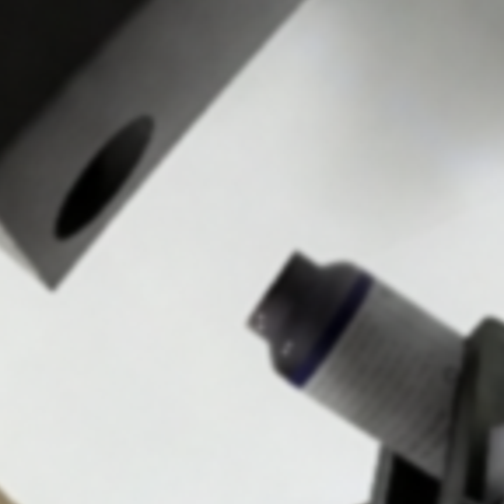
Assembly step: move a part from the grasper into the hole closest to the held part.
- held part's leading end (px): (269, 287)
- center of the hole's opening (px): (105, 178)
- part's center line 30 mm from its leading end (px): (414, 384)
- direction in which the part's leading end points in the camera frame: [-0.82, -0.57, -0.06]
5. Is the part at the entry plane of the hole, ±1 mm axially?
no
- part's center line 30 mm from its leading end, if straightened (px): (411, 390)
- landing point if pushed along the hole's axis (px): (130, 179)
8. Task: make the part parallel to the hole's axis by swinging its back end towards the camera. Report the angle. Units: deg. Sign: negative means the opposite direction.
2
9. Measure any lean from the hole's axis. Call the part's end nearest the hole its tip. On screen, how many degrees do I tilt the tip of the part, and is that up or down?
3°, up
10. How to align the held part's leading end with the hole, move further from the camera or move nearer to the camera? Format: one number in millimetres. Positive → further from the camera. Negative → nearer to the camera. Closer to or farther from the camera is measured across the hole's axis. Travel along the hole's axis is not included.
-13.5
